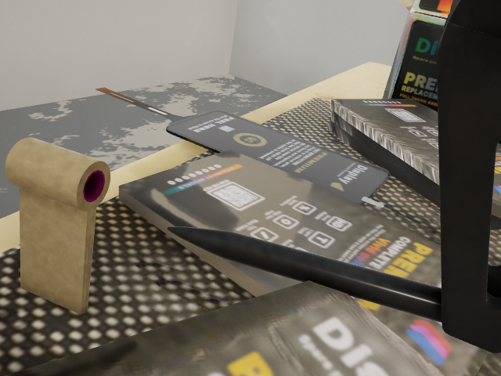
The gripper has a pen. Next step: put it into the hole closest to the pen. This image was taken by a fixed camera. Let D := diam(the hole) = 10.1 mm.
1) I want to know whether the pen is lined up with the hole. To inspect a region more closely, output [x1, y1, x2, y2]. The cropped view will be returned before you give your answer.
[60, 80, 310, 330]
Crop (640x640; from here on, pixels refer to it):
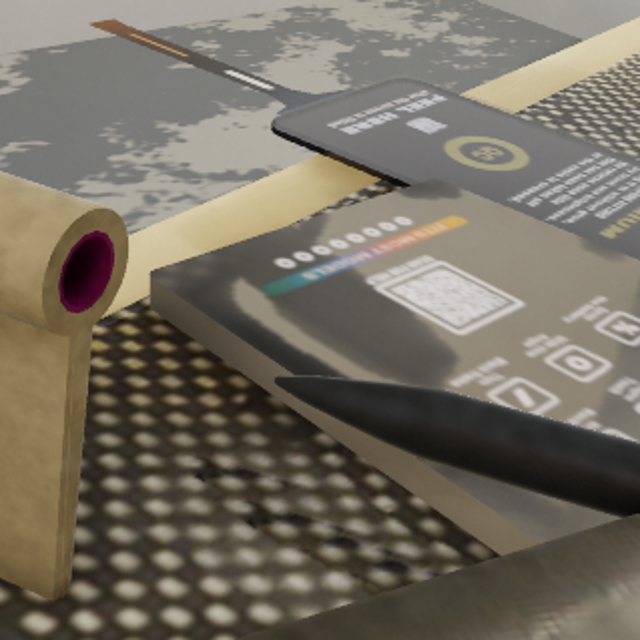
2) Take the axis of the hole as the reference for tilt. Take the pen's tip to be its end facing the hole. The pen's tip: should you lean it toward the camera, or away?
toward
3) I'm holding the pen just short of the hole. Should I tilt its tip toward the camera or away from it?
Toward the camera.
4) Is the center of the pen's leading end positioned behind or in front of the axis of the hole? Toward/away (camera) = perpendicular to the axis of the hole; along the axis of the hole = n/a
Behind
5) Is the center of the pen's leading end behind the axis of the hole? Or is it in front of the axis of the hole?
Behind
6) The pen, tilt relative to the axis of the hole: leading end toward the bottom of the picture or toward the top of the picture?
Down
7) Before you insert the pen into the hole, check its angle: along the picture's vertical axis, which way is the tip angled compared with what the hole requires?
Down
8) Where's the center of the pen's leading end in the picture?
x=276, y=380
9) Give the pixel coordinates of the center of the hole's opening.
x=87, y=272
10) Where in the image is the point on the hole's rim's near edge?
x=67, y=264
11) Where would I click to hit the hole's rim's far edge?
x=106, y=279
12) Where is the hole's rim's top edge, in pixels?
x=101, y=237
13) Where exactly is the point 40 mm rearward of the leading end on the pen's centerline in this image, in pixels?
x=565, y=461
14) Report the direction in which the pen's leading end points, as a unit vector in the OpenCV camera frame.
[-0.92, -0.21, 0.32]
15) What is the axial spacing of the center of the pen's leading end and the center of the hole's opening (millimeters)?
29.6 mm
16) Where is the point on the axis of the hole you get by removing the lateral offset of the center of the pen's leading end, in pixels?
x=279, y=339
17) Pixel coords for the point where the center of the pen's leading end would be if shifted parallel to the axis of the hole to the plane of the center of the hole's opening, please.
x=87, y=312
